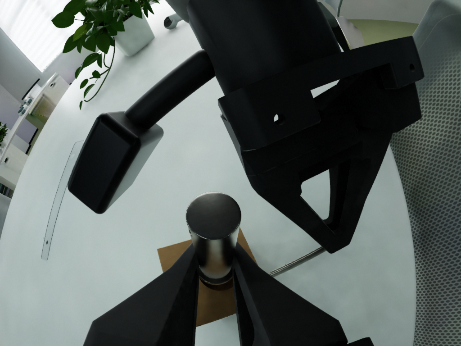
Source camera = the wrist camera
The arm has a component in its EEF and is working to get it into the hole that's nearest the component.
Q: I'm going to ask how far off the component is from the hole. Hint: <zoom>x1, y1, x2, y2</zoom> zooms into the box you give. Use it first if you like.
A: <zoom>140, 170, 290, 320</zoom>
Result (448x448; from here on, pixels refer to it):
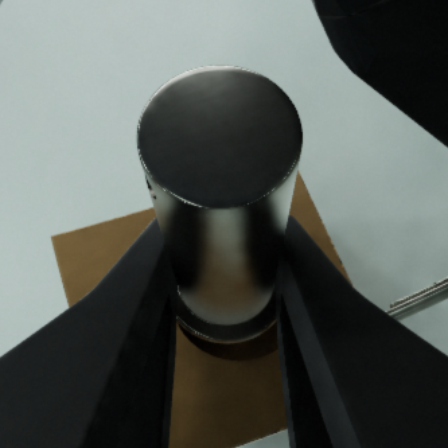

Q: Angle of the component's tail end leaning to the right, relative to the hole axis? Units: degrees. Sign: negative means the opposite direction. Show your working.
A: Leading end at x=226, y=284
50 mm back along its center line: x=221, y=183
If it were straight, that would be at x=223, y=183
The difference has a component of 1.5 px to the left
At about 7.68 px/mm, that's 1.5 / 7.68 = 0.2 mm
Its tail end leans asin(0.2 / 50) = 0° that way
So: 0

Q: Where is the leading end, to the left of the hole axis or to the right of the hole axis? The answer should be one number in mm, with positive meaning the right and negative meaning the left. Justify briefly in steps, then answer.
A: Leading end at x=226, y=284, hole at x=238, y=296
Gap along the axis ≈ 8.4 mm
Pushed straight in, it lands at x=226, y=294
Its miss has a component of 11.9 px to the left
Scale that way ≈ 4.73 px/mm
Offset = 11.9 / 4.73 = 2.5 mm
So: -2.5

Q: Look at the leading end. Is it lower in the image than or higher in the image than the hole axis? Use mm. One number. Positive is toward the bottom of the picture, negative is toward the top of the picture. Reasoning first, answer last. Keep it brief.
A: Leading end at x=226, y=284, hole at x=238, y=296
Gap along the axis ≈ 8.4 mm
Pushed straight in, it lands at x=226, y=294
Its miss has a component of 1.6 px toward the top of the picture
Scale that way ≈ 4.43 px/mm
Offset = 1.6 / 4.43 = 0.4 mm
So: -0.4

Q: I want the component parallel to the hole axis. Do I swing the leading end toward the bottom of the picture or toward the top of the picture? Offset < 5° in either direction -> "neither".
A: neither

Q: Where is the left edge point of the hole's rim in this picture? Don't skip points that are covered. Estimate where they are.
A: x=171, y=293

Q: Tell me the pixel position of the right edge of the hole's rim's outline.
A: x=305, y=296

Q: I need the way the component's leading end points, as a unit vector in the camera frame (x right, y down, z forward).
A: [-0.05, 0.64, 0.76]
